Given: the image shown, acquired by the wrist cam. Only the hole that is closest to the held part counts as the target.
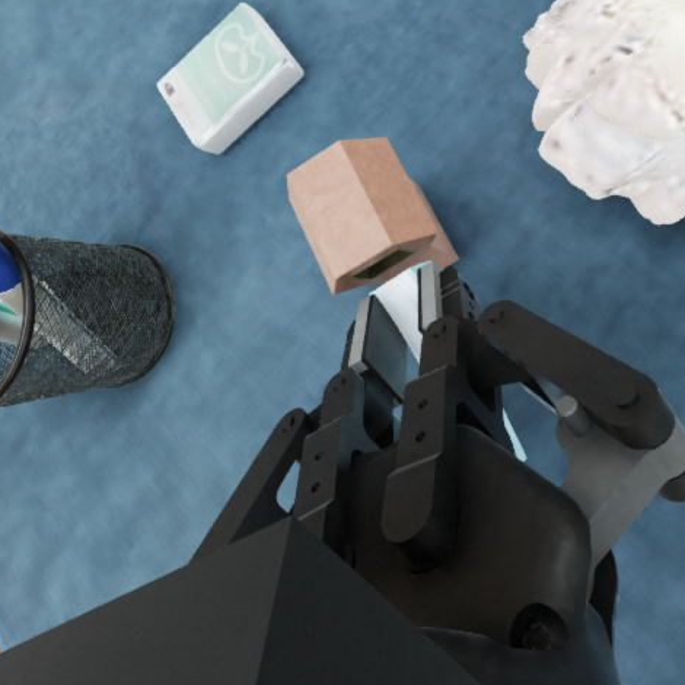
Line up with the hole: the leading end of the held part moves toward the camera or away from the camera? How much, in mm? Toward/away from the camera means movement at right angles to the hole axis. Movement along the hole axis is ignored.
Unclear from this view: probably between 7.0 mm toward and 5.0 mm away. I'd look again from closer, or from another side.
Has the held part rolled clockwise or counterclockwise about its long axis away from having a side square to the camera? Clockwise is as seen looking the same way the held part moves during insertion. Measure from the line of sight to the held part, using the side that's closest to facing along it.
Counterclockwise
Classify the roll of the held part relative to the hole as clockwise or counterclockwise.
Counterclockwise
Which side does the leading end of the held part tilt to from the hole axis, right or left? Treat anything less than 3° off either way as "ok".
ok
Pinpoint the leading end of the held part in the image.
(401, 274)
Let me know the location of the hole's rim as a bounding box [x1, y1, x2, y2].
[351, 249, 415, 278]
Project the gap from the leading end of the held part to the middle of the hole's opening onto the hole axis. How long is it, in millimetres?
6.5 mm
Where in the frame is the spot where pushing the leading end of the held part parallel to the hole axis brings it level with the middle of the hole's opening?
(393, 259)
